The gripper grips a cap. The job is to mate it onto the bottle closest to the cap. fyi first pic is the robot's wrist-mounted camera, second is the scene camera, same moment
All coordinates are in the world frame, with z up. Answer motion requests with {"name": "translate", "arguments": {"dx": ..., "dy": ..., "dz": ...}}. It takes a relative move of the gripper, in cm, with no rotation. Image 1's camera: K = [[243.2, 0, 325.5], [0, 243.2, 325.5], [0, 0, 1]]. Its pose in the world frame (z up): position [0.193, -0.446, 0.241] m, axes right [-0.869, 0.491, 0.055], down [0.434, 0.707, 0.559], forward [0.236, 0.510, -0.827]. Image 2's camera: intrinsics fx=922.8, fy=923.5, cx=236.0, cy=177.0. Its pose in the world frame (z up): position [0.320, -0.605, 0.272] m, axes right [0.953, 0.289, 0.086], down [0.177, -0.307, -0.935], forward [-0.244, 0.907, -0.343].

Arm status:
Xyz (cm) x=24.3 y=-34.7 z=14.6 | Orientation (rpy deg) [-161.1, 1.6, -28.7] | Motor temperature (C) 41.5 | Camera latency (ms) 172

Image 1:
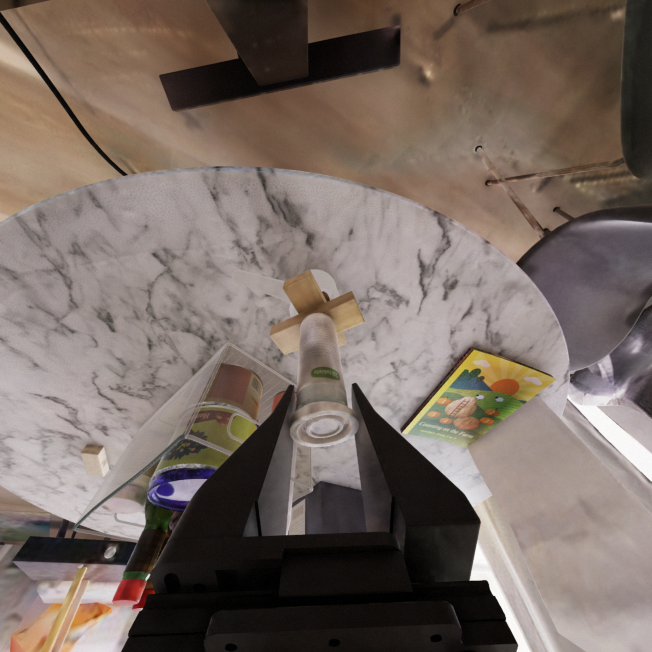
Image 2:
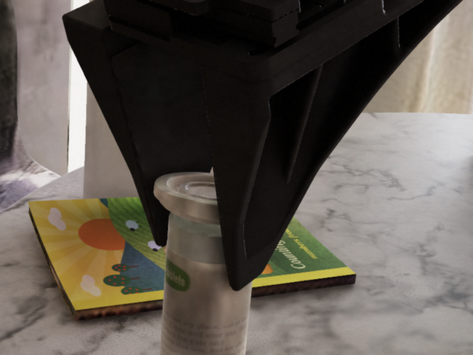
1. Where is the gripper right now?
x=24.3 y=-34.7 z=14.6
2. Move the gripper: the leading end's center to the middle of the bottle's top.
{"name": "translate", "arguments": {"dx": 0.1, "dy": 0.2, "dz": -0.4}}
